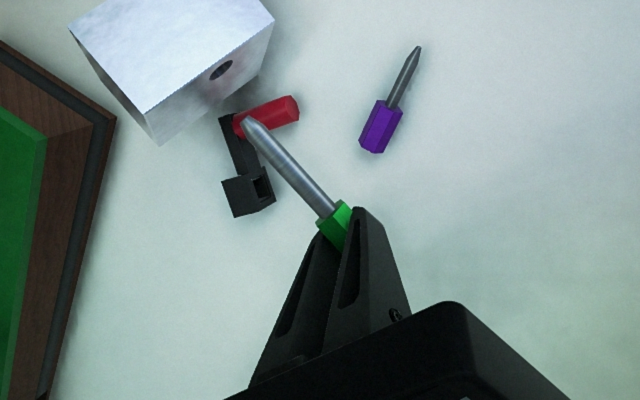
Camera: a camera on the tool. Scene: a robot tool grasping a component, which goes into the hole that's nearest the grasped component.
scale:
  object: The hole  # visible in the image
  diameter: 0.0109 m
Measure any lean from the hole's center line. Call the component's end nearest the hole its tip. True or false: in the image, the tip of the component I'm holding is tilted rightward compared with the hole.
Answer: False

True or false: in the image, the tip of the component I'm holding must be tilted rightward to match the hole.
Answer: True

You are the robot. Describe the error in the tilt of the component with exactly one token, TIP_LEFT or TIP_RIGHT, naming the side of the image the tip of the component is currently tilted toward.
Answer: TIP_LEFT

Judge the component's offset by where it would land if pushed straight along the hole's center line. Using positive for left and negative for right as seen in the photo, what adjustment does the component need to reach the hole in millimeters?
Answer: -5.0 mm

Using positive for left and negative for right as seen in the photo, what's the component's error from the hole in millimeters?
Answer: +5.0 mm

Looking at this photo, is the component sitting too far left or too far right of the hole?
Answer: It's sitting too far left.

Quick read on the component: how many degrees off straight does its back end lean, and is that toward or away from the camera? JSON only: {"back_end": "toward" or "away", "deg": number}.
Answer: {"back_end": "away", "deg": 6}
